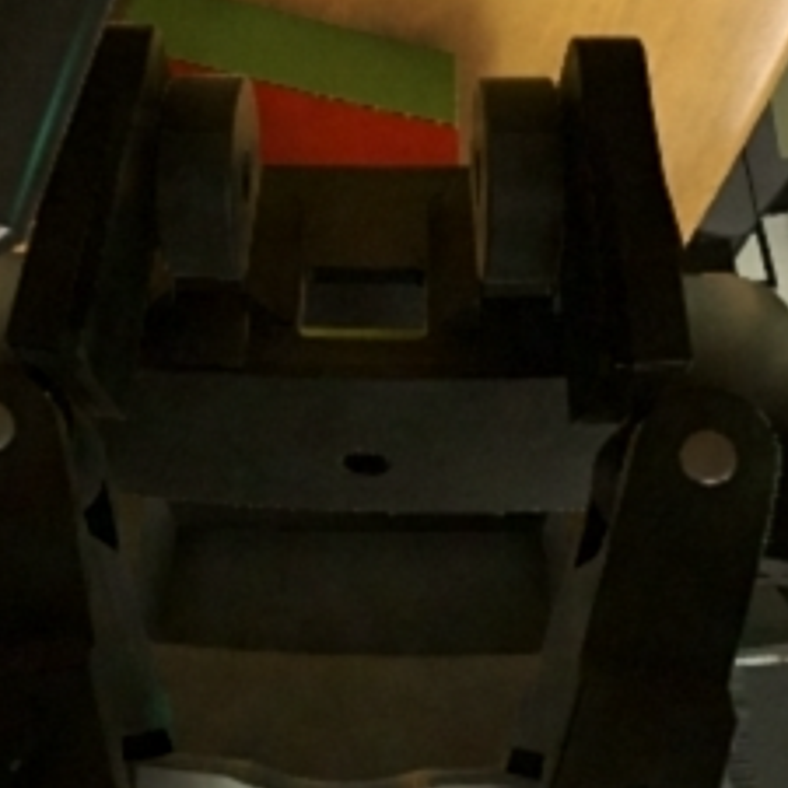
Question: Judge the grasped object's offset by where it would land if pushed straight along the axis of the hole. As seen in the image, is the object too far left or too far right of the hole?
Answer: Too far right
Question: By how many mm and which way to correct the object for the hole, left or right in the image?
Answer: 3.5 mm left
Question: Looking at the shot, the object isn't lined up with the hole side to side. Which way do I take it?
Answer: Left
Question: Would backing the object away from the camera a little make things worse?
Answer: Yes
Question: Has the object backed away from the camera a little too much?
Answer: Yes
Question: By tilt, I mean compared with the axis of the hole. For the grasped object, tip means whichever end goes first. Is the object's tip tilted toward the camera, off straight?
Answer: Yes.
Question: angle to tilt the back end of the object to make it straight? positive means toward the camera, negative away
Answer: +9°
